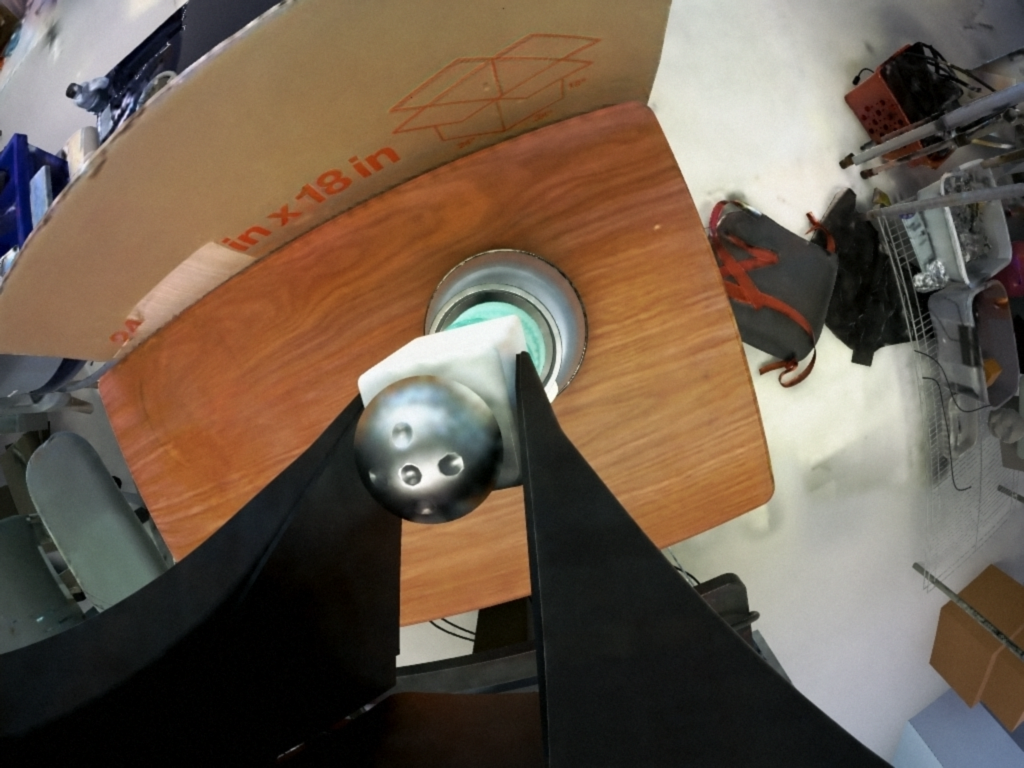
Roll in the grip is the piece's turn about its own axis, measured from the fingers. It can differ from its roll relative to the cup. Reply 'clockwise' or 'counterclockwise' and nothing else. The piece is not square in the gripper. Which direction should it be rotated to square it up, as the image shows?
clockwise
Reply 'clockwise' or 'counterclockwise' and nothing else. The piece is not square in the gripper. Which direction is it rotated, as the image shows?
counterclockwise
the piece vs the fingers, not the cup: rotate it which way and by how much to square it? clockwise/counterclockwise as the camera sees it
clockwise, 7°
